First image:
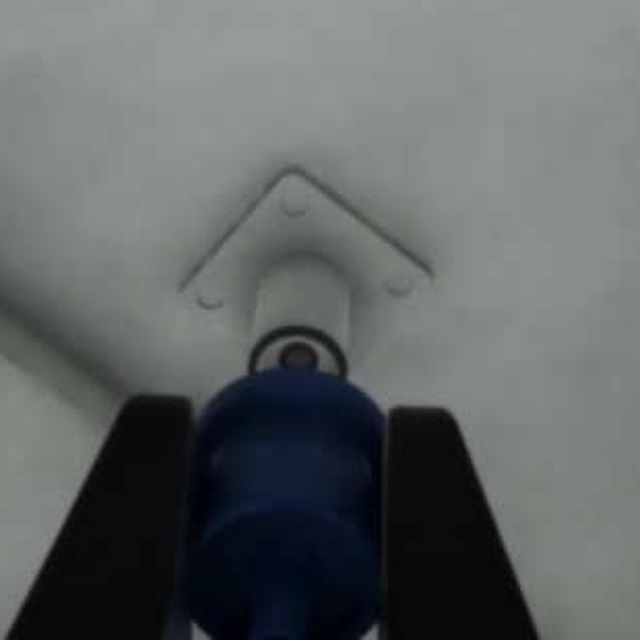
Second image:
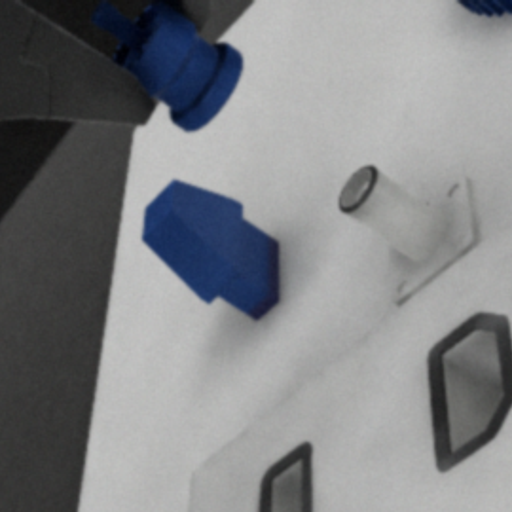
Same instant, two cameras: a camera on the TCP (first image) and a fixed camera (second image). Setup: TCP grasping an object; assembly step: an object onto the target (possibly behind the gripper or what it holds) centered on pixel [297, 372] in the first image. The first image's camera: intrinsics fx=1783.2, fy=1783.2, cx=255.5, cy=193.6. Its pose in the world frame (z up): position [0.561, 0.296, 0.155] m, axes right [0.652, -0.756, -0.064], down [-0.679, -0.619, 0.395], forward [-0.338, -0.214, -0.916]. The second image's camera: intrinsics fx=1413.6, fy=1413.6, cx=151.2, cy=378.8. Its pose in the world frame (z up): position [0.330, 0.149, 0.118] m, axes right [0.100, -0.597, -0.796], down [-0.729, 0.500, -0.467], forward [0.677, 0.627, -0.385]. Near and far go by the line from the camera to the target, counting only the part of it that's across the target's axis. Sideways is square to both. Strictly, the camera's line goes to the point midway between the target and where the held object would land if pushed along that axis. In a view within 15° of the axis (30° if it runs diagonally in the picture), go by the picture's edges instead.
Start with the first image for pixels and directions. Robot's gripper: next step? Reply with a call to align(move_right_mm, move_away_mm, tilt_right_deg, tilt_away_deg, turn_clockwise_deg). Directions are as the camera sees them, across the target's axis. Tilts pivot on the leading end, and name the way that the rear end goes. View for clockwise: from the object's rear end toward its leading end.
align(-0.2, 7.6, 0, -1, 0)
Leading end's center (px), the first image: (293, 452)
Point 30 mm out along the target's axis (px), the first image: (278, 584)
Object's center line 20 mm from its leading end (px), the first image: (279, 634)
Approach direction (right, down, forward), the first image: [0.06, -0.40, 0.92]
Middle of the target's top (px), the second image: (356, 187)
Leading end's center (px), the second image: (214, 93)
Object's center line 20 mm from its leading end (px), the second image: (109, 18)
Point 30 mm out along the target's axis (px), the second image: (203, 80)
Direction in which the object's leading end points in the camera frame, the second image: [0.79, 0.47, 0.40]
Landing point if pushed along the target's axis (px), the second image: (337, 179)
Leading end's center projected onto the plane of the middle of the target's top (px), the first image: (306, 292)
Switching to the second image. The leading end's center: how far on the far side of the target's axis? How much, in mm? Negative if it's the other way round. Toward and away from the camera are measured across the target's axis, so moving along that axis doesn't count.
8
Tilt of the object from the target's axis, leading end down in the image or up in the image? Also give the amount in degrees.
0°
